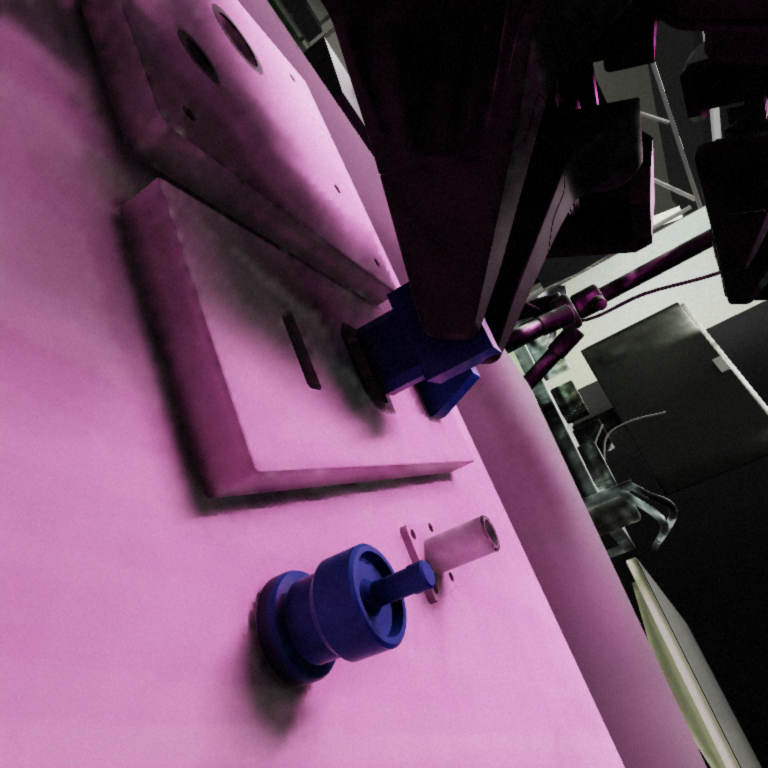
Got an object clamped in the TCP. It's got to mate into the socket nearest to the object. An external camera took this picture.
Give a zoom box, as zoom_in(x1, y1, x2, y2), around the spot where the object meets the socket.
zoom_in(290, 310, 440, 460)
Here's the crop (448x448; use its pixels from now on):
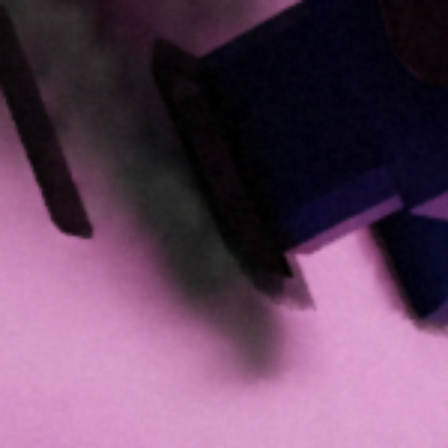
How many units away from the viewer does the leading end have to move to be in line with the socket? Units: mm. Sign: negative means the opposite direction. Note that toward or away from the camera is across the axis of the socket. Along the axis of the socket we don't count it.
0.7
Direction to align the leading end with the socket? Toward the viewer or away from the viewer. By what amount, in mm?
away, 0.7 mm
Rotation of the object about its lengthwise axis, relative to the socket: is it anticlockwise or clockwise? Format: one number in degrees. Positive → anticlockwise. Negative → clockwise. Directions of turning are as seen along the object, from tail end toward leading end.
5
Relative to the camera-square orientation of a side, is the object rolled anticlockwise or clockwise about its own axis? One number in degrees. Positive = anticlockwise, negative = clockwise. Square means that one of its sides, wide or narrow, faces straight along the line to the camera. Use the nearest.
-14
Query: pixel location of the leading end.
(247, 157)
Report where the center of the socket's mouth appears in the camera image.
(226, 169)
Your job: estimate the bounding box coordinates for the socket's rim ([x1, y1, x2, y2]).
[171, 66, 290, 277]
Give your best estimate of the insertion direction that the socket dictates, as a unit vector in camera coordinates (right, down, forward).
[-0.84, 0.46, 0.31]
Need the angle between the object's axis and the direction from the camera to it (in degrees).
73 deg
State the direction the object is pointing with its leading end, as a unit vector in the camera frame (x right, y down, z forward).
[-0.85, 0.44, 0.30]
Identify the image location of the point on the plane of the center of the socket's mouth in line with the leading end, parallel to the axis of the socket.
(224, 170)
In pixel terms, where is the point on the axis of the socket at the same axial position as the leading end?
(250, 156)
